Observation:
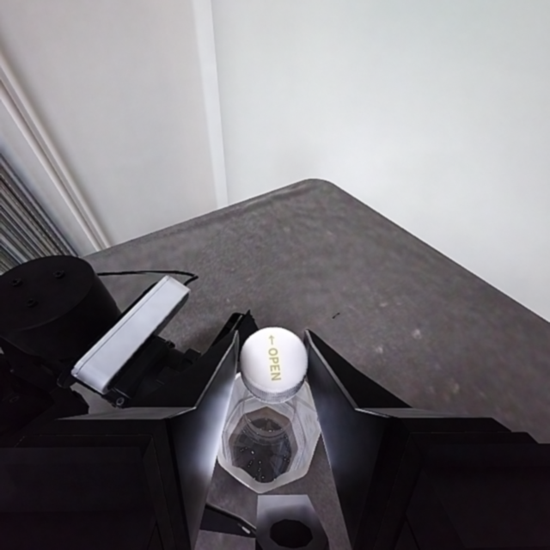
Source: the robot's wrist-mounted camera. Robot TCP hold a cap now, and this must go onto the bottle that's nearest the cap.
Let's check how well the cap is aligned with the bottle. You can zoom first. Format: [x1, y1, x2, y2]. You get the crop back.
[160, 240, 370, 450]
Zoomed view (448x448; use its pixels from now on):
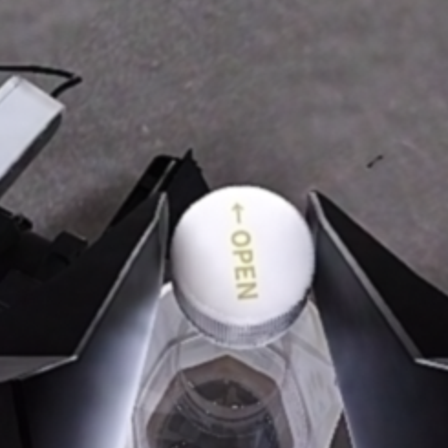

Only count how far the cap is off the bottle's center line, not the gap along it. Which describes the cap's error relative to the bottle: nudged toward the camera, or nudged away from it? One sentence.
It's nudged away from the camera.

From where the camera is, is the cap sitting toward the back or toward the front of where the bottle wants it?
back

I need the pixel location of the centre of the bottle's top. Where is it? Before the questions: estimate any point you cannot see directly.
(234, 340)

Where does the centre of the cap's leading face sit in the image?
(241, 277)

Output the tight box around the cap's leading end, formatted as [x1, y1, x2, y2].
[173, 215, 307, 350]

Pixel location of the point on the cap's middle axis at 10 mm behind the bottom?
(242, 258)

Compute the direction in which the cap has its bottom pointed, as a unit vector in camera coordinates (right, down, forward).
[-0.04, 0.66, 0.75]

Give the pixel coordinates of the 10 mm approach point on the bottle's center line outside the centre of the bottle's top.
(236, 326)

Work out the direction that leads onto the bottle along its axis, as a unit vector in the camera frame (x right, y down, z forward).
[-0.05, 0.65, 0.76]

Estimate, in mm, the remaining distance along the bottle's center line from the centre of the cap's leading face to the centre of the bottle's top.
Can't tell exactly from nearly end-on: roughly 0 to 13 mm. A side view would settle it.

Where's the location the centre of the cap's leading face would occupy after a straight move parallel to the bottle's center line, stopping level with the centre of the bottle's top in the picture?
(240, 281)
